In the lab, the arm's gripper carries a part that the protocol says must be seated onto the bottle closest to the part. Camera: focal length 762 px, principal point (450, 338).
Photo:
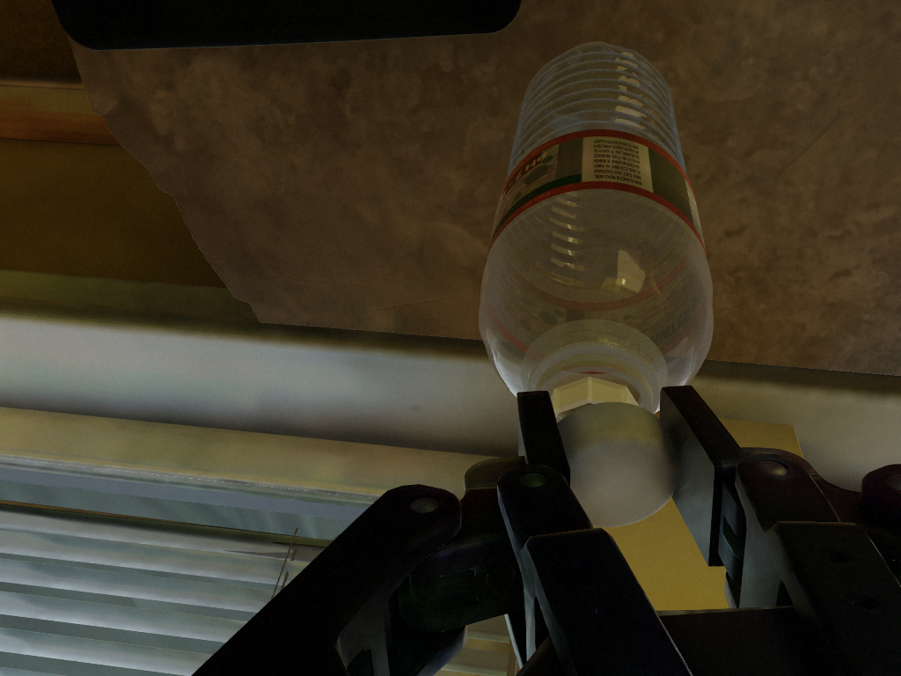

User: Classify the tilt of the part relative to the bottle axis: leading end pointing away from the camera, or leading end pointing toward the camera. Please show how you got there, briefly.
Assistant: Leading end at (605, 451)
10 mm back along its center line: (613, 482)
If it were straight, that would be at (606, 485)
The difference has a component of 2.8 px toward the camera
At about 3.16 px/mm, that's 2.8 / 3.16 = 0.9 mm
Its tail end leans asin(0.9 / 10) = 5° that way, so its leading end points away from the camera
=> Away
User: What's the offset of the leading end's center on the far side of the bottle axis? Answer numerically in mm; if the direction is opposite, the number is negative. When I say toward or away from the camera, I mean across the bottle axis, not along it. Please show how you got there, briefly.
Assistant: Leading end at (605, 451), bottle at (592, 434)
Gap along the axis ≈ 5.5 mm
Pushed straight on, it lands at (605, 433)
Its miss has a component of 1.6 px toward the camera
Scale that way ≈ 3.1 px/mm
Offset = 1.6 / 3.1 = 0.5 mm
=> -0.5
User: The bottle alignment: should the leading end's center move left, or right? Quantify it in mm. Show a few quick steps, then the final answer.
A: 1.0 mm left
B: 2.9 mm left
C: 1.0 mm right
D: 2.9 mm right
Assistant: Leading end at (605, 451), bottle at (592, 434)
Gap along the axis ≈ 5.5 mm
Pushed straight on, it lands at (605, 433)
Its miss has a component of 12.9 px right
Scale that way ≈ 4.45 px/mm
Offset = 12.9 / 4.45 = 2.9 mm
=> B
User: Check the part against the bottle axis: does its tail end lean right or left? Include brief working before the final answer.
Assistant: Leading end at (605, 451)
10 mm back along its center line: (613, 482)
If it were straight, that would be at (606, 485)
The difference has a component of 7.6 px right
At about 4.82 px/mm, that's 7.6 / 4.82 = 1.6 mm
Its tail end leans asin(1.6 / 10) = 9° that way, so its leading end points left
=> Right
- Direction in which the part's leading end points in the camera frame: [0.00, -0.54, 0.84]
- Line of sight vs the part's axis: 42°
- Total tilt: 10°
